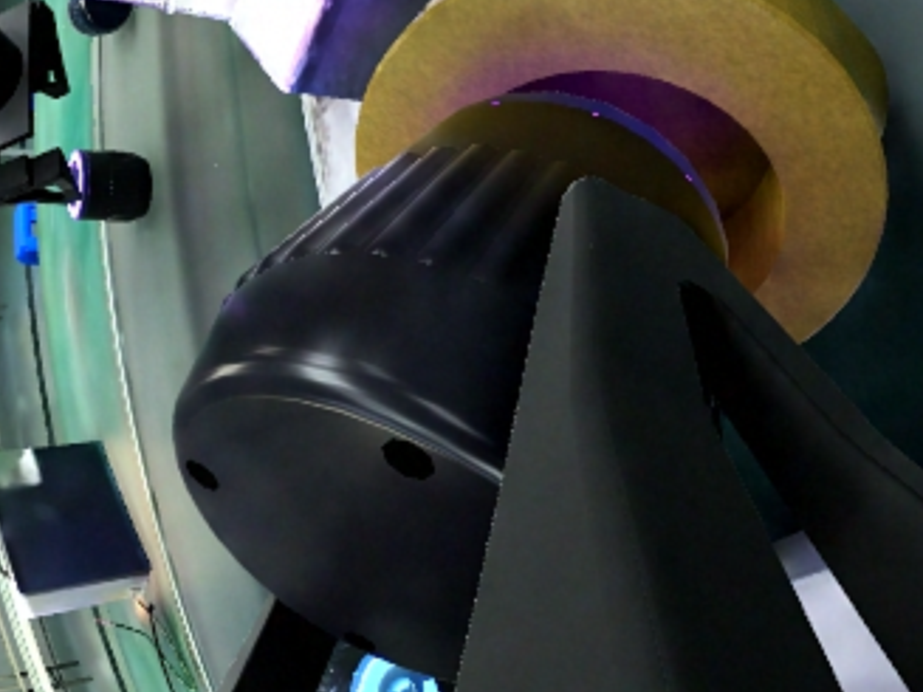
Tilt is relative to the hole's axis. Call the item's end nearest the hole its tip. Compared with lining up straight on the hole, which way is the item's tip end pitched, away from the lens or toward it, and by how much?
Away from the lens, 12°

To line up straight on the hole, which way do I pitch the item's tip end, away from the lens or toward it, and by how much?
Toward the lens, 12°

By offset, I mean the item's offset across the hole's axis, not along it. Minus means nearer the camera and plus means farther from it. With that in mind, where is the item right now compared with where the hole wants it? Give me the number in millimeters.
+2.2 mm

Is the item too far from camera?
Yes

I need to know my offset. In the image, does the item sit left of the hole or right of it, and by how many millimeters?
Left of it, 8.0 mm

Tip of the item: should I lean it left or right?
Left.

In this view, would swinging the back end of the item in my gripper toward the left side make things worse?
Yes
